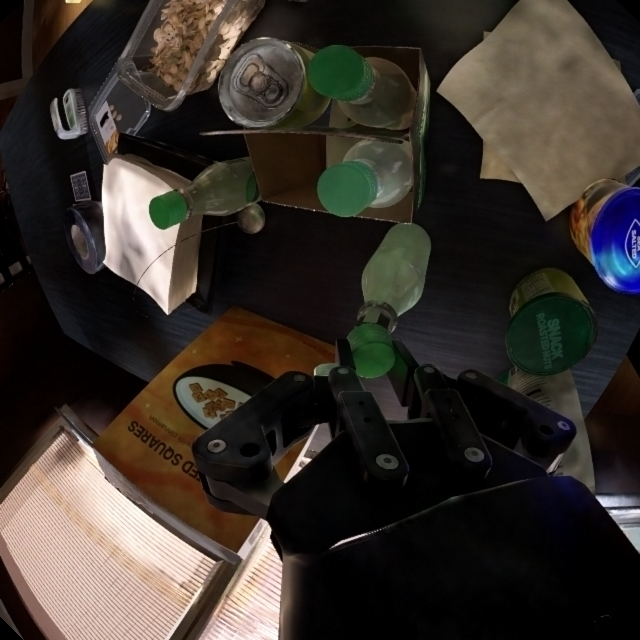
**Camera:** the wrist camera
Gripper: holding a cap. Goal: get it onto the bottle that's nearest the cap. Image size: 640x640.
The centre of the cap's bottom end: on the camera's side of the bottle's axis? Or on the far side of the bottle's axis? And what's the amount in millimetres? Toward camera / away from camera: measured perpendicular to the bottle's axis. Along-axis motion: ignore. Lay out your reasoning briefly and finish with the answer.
Leading end at (367, 340), bottle at (369, 335)
Gap along the axis ≈ 5.3 mm
Pushed straight on, it lands at (370, 335)
Its miss has a component of 0.5 px towards the camera
Scale that way ≈ 1.32 px/mm
Offset = 0.5 / 1.32 = 0.4 mm
Final answer: 0.4 mm to the camera's side
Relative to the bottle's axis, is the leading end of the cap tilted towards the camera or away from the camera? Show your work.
Leading end at (367, 340)
10 mm back along its center line: (370, 351)
If it were straight, that would be at (362, 351)
The difference has a component of 2.2 px towards the camera
At about 1.35 px/mm, that's 2.2 / 1.35 = 1.6 mm
Its back end leans asin(1.6 / 10) = 9° that way, so its leading end points away from the camera
Final answer: away
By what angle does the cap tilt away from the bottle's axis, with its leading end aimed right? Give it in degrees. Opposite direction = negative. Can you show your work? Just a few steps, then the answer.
Leading end at (367, 340)
10 mm back along its center line: (370, 351)
If it were straight, that would be at (362, 351)
The difference has a component of 6.9 px right
At about 1.83 px/mm, that's 6.9 / 1.83 = 3.8 mm
Its back end leans asin(3.8 / 10) = 22° that way, so its leading end points left
Final answer: -22
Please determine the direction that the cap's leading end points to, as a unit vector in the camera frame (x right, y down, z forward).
[-0.03, -0.53, 0.85]
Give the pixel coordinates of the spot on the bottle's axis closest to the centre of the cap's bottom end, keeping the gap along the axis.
(367, 341)
